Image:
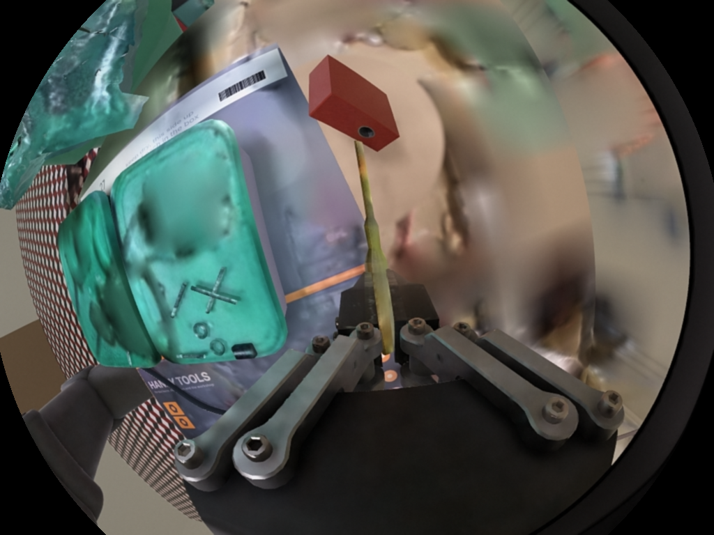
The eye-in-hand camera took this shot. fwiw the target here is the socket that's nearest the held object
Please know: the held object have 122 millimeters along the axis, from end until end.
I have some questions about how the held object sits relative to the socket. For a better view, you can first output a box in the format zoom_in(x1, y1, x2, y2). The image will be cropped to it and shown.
zoom_in(310, 100, 410, 200)
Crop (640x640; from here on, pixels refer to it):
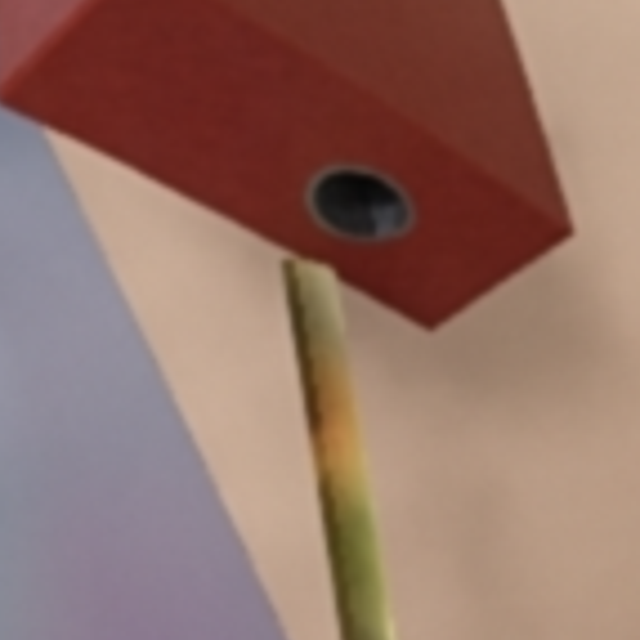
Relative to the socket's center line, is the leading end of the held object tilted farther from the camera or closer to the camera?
closer
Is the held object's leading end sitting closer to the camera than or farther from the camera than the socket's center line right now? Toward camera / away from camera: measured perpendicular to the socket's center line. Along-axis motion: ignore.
farther
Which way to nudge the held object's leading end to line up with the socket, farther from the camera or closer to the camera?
closer
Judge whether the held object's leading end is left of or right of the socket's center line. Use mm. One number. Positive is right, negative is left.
-5.7
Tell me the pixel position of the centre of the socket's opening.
(360, 205)
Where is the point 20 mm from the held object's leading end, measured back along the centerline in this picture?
(337, 462)
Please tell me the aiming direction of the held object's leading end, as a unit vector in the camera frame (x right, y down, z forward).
[-0.13, -0.99, -0.01]
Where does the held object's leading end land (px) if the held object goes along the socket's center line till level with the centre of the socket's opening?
(304, 247)
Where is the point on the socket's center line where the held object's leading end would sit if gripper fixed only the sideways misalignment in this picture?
(363, 224)
